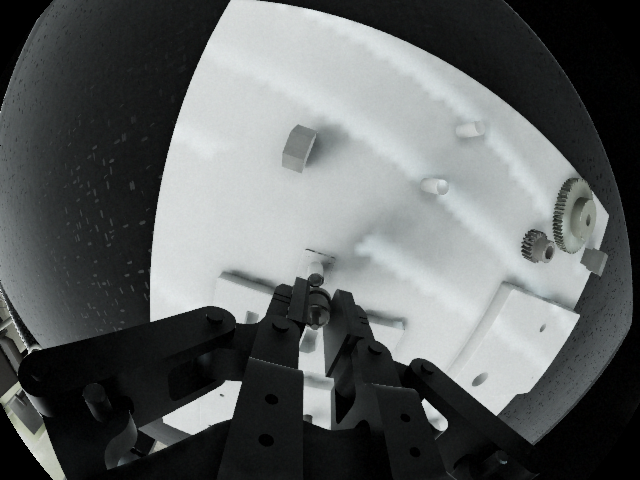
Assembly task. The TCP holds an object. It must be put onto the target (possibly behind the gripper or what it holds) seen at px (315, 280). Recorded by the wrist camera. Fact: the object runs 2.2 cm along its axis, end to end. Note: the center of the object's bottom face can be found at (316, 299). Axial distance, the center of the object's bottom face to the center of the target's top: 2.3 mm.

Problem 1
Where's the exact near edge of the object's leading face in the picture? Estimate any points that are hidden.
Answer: (316, 286)

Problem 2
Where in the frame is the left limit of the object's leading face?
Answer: (301, 299)

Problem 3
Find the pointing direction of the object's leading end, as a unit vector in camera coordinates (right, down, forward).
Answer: [0.01, -0.32, 0.95]

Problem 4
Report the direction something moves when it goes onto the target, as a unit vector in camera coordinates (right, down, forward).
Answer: [-0.02, -0.27, 0.96]

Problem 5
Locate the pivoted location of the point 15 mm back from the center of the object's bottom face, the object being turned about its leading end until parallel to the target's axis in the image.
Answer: (316, 315)

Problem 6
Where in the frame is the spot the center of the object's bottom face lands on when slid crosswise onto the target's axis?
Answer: (315, 282)

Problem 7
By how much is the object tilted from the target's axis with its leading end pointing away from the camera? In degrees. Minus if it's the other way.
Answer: -3

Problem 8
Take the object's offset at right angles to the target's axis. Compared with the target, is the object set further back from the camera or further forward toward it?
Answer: Further back

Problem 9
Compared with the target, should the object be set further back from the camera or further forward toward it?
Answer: Further forward

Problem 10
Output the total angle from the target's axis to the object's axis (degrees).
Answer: 3

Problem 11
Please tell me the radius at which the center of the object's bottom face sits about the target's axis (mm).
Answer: 9
